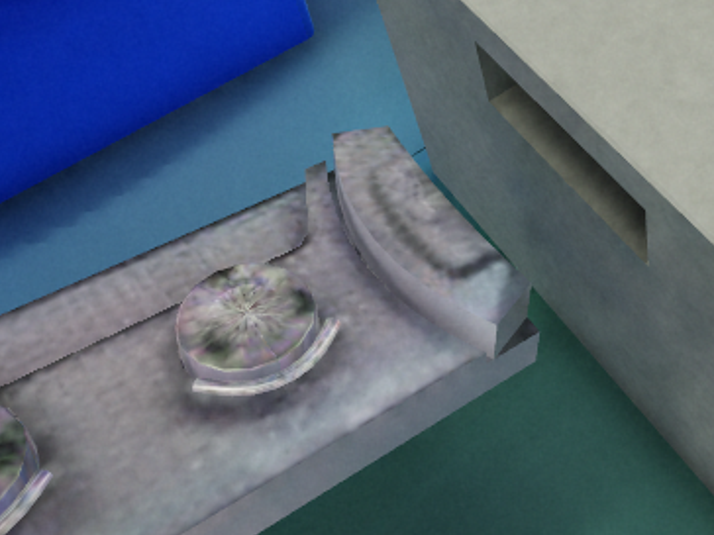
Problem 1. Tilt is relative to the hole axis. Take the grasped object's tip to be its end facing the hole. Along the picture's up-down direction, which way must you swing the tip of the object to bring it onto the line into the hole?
Upward
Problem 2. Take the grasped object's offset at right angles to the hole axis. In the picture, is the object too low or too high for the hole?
It's too low in the picture.
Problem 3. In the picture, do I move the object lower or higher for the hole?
Move it higher in the picture.
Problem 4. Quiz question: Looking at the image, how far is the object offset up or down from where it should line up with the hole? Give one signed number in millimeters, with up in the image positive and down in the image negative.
-1.6 mm
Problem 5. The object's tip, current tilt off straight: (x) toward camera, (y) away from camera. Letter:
y
